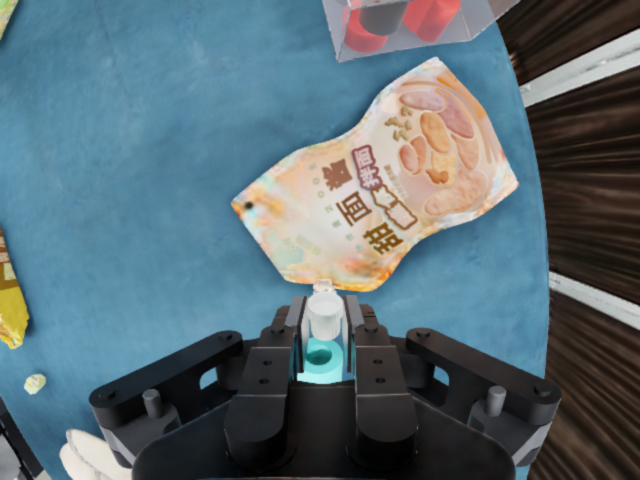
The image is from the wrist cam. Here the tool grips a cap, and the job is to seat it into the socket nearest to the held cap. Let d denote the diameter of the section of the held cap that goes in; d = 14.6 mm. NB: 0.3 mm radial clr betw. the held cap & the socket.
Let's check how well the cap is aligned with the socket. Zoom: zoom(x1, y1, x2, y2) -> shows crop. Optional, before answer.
zoom(270, 290, 380, 400)
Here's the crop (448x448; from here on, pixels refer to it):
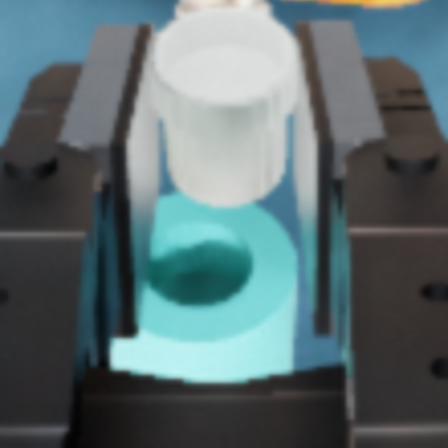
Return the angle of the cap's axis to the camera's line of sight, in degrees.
43
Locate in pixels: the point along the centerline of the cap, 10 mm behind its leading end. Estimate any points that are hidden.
(225, 108)
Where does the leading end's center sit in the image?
(226, 165)
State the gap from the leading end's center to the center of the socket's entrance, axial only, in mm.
23.4
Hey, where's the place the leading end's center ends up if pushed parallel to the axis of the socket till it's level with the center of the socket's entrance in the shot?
(227, 278)
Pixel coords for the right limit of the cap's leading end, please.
(285, 163)
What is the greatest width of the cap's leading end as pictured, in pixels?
118
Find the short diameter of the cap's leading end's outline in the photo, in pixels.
85
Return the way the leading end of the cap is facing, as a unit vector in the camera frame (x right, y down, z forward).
[0.03, 0.86, 0.52]
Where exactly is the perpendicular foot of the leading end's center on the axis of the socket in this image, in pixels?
(194, 149)
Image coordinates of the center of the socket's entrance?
(197, 263)
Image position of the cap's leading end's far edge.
(225, 123)
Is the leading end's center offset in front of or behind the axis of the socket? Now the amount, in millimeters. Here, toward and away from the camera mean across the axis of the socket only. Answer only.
2.8 mm in front
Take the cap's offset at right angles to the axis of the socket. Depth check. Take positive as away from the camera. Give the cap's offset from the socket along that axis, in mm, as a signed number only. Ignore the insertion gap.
-2.8
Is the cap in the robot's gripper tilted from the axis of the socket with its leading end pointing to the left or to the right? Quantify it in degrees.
1° right
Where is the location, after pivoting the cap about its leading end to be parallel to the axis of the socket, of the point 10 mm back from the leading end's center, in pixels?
(226, 108)
